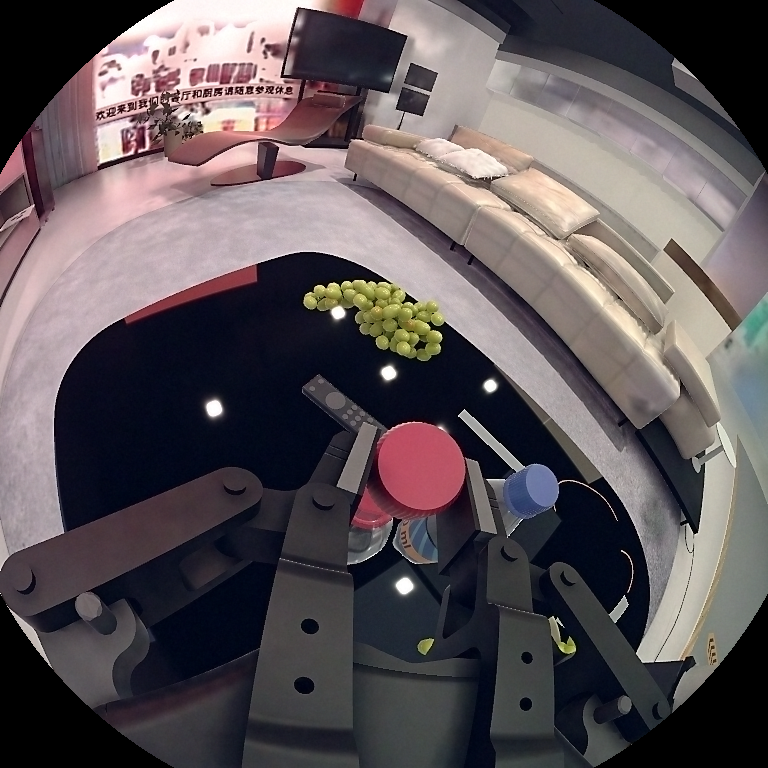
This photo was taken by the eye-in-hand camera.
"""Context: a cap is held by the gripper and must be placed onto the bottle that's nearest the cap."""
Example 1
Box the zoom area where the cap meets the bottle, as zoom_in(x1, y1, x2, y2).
zoom_in(330, 410, 490, 570)
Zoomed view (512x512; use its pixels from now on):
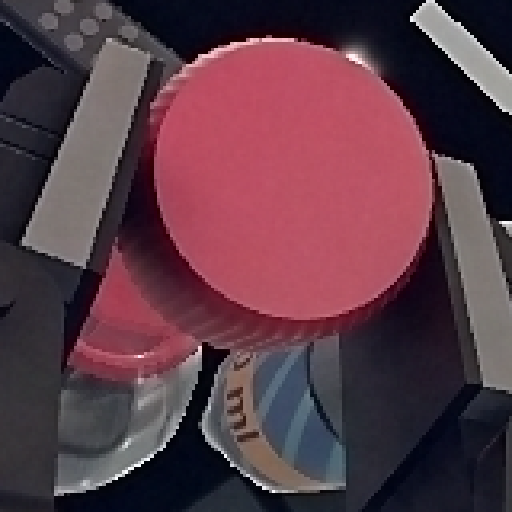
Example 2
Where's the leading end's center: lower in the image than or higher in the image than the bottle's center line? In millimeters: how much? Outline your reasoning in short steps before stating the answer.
Leading end at [252, 214], bottle at [147, 253]
Gap along the axis ≈ 36.7 mm
Pushed straight on, it lands at [168, 293]
Its miss has a component of 37.8 px down in the image
Scale that way ≈ 6.71 px/mm
Offset = 37.8 / 6.71 = 5.6 mm
So: Lower, 5.6 mm
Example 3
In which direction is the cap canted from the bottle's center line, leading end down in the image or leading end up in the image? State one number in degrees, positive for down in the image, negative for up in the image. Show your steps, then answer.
Leading end at [252, 214]
10 mm back along its center line: [280, 190]
If it were straight, that would be at [285, 182]
The difference has a component of 8.5 px down in the image
At about 9.49 px/mm, that's 8.5 / 9.49 = 0.9 mm
Its top leans asin(0.9 / 10) = 5° that way, so its leading end points up in the image
So: -5
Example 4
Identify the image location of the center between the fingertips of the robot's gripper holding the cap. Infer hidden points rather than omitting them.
[256, 203]
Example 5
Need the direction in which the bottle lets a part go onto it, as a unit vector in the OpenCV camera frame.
[-0.25, 0.57, 0.78]
